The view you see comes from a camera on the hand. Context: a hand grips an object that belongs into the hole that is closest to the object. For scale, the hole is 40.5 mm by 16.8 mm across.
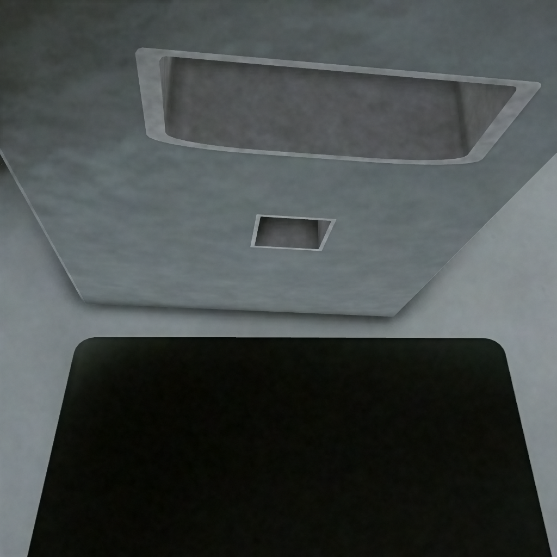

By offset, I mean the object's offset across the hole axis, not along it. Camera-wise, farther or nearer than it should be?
Nearer
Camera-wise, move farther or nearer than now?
Farther
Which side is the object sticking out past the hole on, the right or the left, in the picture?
left
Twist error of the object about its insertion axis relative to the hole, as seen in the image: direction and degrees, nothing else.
counterclockwise 9°
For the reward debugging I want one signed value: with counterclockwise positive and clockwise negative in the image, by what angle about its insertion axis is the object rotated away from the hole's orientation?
9°
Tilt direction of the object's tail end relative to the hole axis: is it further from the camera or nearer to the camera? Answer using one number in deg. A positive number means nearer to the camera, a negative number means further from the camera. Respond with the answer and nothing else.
+13
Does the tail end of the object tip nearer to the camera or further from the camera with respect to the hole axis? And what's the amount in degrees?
13° nearer
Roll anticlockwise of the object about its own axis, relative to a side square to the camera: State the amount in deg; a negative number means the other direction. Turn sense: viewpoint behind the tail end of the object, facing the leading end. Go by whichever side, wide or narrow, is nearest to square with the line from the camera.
+1
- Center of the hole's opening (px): (329, 117)
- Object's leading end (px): (288, 370)
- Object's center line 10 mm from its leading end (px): (287, 470)
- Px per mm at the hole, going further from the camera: 4.9
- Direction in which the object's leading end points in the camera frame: [0.01, -0.83, 0.56]
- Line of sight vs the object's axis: 64°
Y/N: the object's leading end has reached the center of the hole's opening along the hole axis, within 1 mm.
No
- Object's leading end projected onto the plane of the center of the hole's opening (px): (288, 104)
